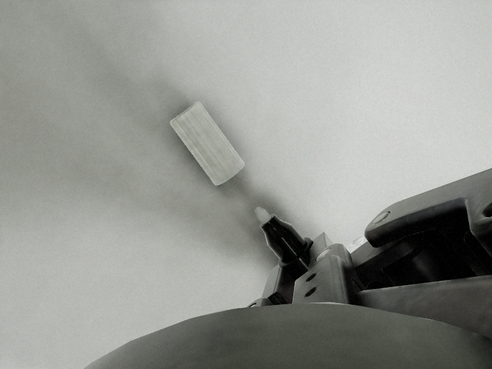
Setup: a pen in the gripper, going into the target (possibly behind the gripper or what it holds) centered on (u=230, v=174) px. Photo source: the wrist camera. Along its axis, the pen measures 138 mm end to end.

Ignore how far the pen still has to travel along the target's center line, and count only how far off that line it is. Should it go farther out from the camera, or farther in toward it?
Farther out from the camera, 9.9 mm.
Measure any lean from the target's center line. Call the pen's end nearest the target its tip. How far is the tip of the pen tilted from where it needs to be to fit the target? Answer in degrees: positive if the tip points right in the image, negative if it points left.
-5°
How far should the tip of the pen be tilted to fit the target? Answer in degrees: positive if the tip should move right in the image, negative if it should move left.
+5°
